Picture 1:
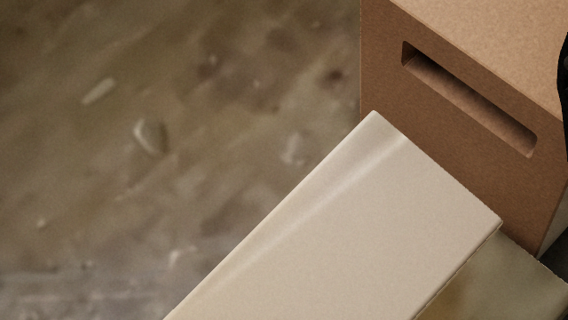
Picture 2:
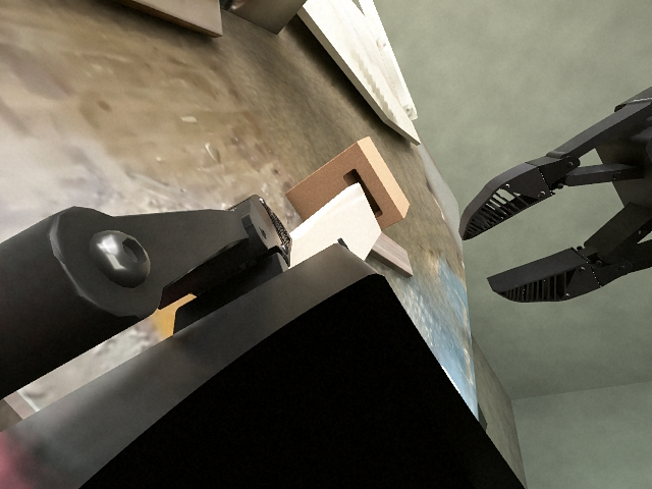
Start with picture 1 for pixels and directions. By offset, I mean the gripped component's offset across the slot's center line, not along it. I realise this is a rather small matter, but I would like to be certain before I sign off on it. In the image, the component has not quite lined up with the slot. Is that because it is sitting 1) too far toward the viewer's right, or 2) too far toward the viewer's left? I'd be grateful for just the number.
1
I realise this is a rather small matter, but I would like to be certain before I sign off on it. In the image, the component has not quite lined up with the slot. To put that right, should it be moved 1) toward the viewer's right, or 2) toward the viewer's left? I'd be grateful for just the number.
2
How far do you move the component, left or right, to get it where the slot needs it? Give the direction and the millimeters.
8.0 mm left
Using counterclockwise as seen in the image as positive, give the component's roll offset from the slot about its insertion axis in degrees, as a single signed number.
-8
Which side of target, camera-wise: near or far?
Near.
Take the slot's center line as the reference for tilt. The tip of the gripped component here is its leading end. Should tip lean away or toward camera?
away
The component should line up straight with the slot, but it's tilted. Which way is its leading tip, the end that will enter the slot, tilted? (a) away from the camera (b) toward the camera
b
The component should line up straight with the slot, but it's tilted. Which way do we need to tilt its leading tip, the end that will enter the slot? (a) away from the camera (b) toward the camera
a
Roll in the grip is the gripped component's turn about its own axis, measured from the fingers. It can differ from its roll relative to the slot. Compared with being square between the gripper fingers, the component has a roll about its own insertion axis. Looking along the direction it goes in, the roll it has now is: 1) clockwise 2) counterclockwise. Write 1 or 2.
1
